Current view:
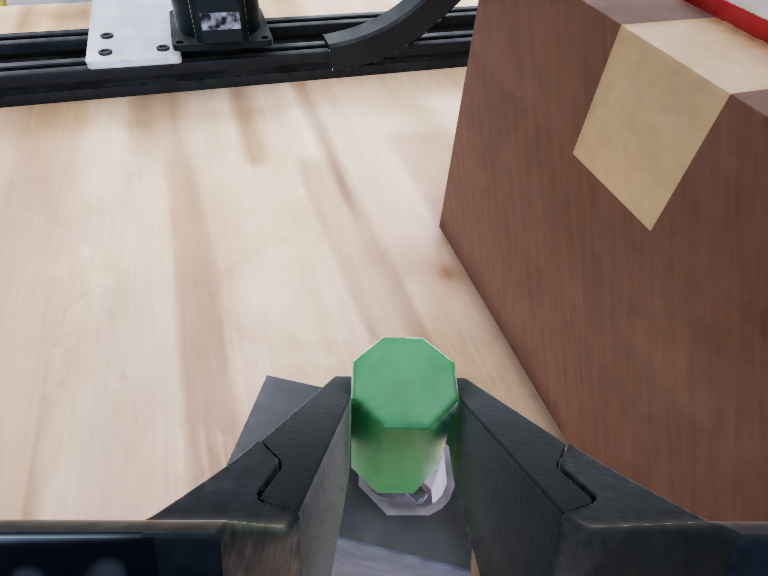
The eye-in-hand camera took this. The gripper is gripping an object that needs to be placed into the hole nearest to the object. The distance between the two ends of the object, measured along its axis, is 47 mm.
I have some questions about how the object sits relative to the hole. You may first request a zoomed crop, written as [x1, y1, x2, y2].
[250, 306, 520, 576]
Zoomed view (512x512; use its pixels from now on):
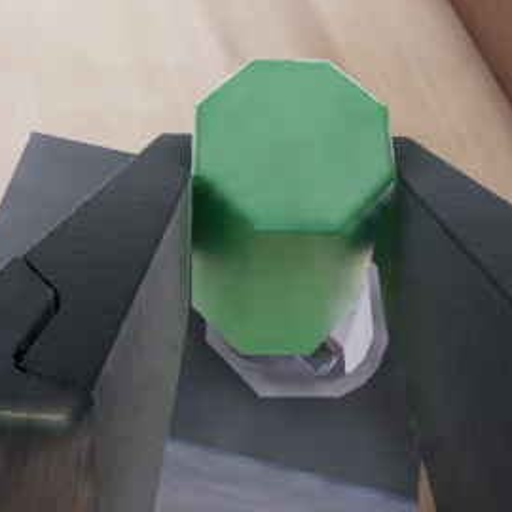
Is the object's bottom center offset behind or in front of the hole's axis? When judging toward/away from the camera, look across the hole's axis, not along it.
in front
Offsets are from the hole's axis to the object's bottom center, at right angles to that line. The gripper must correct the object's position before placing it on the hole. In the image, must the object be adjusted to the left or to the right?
To the right
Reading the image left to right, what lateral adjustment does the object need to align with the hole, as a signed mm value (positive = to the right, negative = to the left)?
+4 mm
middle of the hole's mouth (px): [295, 303]
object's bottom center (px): [266, 317]
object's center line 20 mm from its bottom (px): [275, 254]
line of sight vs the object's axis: 21.5°
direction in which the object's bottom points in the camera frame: [-0.05, 0.66, 0.75]
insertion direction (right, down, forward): [-0.05, 0.67, 0.74]
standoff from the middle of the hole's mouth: 1 mm
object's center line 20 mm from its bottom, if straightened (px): [276, 251]
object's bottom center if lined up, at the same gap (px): [296, 301]
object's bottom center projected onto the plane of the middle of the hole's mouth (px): [265, 319]
